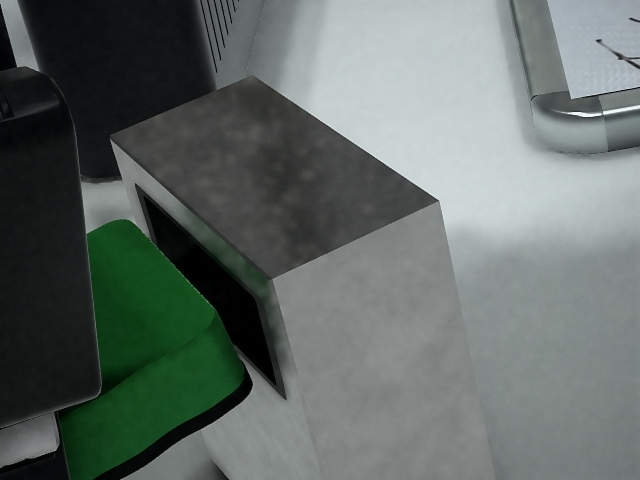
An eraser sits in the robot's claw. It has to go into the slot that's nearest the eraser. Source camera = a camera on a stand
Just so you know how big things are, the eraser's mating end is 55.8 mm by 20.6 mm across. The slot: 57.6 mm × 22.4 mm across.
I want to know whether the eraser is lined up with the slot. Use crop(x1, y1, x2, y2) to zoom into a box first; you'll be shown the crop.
crop(40, 140, 350, 450)
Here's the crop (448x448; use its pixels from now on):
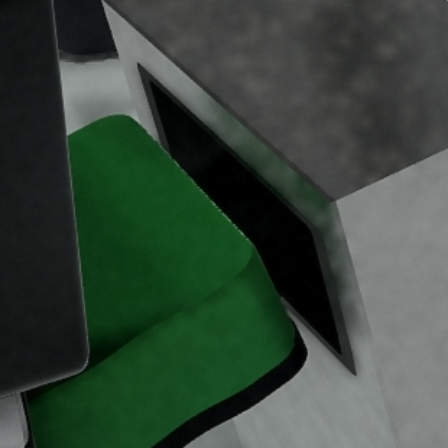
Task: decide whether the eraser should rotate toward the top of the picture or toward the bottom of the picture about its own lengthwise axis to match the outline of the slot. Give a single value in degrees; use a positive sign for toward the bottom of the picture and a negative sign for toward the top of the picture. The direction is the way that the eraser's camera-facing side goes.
0.1
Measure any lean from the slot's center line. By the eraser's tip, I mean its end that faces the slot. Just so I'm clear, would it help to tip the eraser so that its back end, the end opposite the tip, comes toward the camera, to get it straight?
Yes
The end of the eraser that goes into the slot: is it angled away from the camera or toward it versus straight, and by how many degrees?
Toward the camera, 5.7°
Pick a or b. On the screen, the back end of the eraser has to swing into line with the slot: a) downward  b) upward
b
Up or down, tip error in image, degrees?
Up 6.7°
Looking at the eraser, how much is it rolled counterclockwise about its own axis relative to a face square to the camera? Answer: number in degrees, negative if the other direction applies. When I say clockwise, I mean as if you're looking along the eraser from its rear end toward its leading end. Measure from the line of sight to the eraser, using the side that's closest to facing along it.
-33.1
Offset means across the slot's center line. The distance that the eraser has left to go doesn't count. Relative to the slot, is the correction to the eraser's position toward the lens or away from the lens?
Away from the lens
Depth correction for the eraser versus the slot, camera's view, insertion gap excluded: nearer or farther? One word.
farther
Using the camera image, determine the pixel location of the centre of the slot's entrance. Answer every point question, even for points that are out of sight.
(242, 212)
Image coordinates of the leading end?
(219, 226)
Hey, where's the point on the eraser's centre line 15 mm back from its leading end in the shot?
(128, 283)
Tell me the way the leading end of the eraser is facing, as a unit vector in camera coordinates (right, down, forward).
[0.83, -0.51, 0.21]
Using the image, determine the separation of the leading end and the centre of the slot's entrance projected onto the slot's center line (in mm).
5.2
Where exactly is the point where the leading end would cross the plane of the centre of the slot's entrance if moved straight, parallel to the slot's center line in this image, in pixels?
(251, 211)
